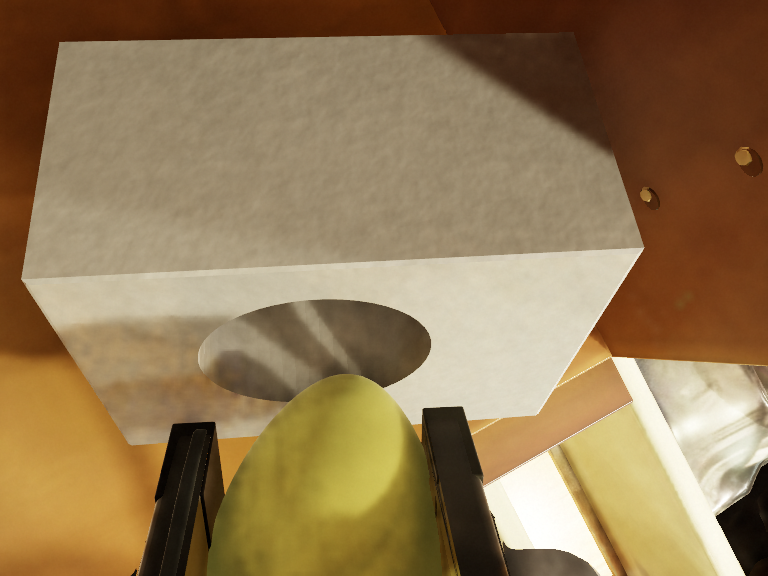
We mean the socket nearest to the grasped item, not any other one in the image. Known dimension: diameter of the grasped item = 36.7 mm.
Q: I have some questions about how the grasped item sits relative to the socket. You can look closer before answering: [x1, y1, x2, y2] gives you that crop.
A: [130, 126, 580, 576]
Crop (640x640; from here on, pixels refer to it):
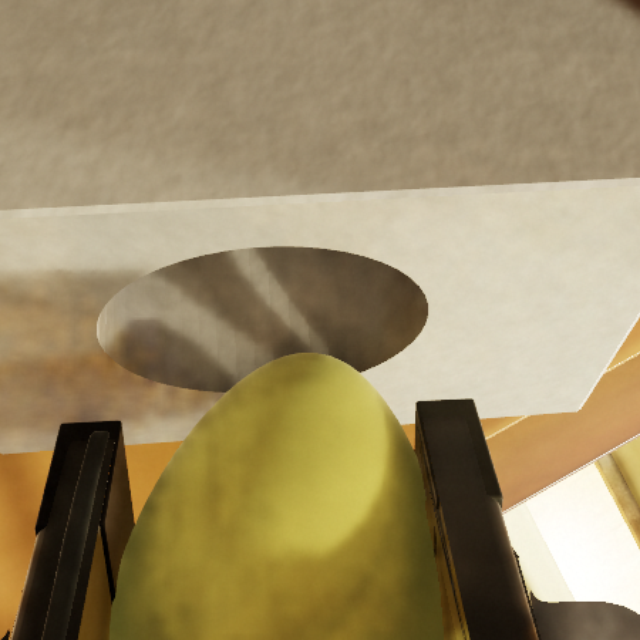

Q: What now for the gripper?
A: Tilt the grasped item's tail end 11 degrees to the right and 3 degrees further from the camera, pivoting on its leading end. Move the grasped item 5.8 mm to the left and 9.1 mm nearer to the camera. Then guide it straight in.

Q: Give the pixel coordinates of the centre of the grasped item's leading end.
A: x=316, y=360

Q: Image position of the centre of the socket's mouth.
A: x=265, y=328

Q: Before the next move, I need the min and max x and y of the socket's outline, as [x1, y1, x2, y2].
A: [96, 246, 428, 392]

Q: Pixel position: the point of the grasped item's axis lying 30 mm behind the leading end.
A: x=284, y=605

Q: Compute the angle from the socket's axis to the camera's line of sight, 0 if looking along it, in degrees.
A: 64 degrees

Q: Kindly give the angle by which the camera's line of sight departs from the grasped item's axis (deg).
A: 63 degrees

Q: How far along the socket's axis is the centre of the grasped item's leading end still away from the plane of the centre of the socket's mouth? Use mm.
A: 0.5 mm

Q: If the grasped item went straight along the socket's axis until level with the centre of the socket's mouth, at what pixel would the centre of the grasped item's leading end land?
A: x=315, y=356

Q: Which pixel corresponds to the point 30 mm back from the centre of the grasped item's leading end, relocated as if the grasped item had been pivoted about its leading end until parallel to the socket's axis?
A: x=337, y=609
